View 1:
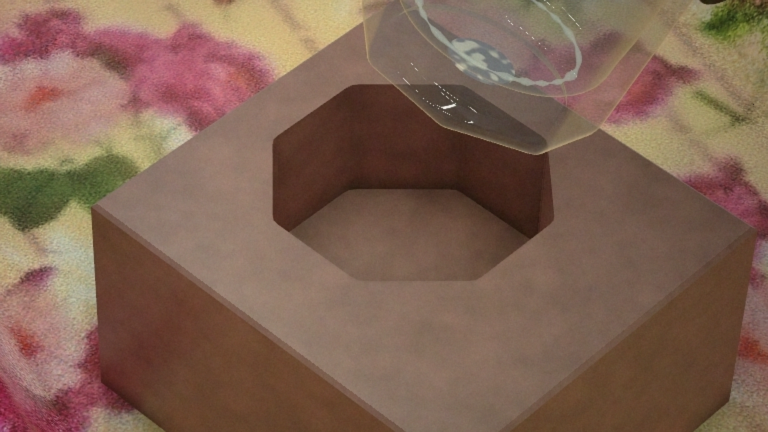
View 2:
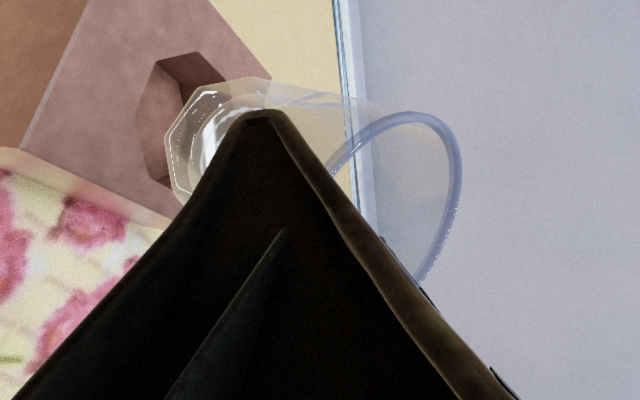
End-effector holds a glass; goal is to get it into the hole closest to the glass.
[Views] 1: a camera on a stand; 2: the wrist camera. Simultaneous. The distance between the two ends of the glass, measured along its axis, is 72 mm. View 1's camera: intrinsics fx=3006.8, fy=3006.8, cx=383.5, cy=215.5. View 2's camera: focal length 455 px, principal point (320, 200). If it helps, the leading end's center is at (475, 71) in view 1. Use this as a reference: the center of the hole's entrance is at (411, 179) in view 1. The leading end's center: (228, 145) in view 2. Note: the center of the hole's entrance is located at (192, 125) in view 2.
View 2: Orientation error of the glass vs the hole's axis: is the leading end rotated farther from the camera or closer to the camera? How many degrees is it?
18° farther
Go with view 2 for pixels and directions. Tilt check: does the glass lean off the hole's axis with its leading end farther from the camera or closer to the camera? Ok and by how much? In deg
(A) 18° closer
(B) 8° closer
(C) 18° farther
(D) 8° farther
C
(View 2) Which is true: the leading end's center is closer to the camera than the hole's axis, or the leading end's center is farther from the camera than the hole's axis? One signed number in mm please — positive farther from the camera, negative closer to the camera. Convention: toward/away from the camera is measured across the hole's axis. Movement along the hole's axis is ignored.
-9.3
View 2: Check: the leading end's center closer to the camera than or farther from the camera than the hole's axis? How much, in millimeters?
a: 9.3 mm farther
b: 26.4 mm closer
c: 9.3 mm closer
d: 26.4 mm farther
c
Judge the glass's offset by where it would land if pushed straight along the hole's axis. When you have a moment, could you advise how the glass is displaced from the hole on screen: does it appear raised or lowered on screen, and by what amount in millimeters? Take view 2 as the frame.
Lowered, 6.3 mm
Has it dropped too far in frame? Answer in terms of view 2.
Yes
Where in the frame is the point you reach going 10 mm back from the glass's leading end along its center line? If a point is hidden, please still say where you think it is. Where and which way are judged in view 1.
(498, 29)
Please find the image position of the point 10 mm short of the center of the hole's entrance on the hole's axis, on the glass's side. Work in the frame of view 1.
(413, 141)
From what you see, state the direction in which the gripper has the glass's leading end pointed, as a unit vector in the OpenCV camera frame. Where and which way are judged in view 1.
[-0.39, 0.75, 0.53]
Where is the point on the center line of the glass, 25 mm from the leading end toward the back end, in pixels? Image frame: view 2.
(271, 171)
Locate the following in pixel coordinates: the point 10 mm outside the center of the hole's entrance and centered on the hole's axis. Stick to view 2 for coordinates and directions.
(213, 127)
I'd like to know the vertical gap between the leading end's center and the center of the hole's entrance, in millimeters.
25.0
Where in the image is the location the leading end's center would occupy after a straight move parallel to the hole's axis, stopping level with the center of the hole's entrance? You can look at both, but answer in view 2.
(174, 141)
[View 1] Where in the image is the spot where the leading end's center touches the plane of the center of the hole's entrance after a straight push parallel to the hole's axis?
(469, 169)
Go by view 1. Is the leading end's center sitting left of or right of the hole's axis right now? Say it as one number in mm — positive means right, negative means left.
+10.7
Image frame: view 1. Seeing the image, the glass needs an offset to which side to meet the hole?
The left
